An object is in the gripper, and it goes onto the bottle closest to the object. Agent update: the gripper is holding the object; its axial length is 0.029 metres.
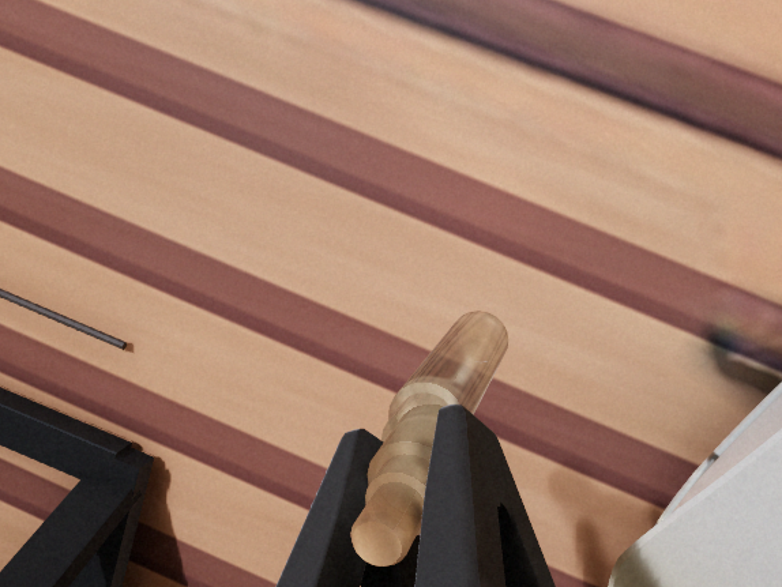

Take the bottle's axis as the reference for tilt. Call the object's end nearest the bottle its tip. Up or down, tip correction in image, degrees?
Down 6°
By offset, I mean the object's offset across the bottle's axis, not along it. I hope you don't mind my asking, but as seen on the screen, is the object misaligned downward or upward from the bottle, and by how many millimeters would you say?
Upward, 2 mm
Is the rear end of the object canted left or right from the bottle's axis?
Left
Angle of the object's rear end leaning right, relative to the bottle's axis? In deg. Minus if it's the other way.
-3
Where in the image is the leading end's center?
(436, 444)
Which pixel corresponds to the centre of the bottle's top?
(412, 441)
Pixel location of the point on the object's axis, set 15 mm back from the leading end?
(408, 491)
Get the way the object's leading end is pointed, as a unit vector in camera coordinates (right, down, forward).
[0.27, -0.39, 0.88]
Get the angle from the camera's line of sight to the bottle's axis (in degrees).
25
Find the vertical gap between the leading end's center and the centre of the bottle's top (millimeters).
4
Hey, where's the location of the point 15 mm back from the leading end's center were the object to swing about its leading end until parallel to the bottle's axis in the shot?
(413, 481)
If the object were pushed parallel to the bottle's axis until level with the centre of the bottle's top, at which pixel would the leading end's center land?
(441, 435)
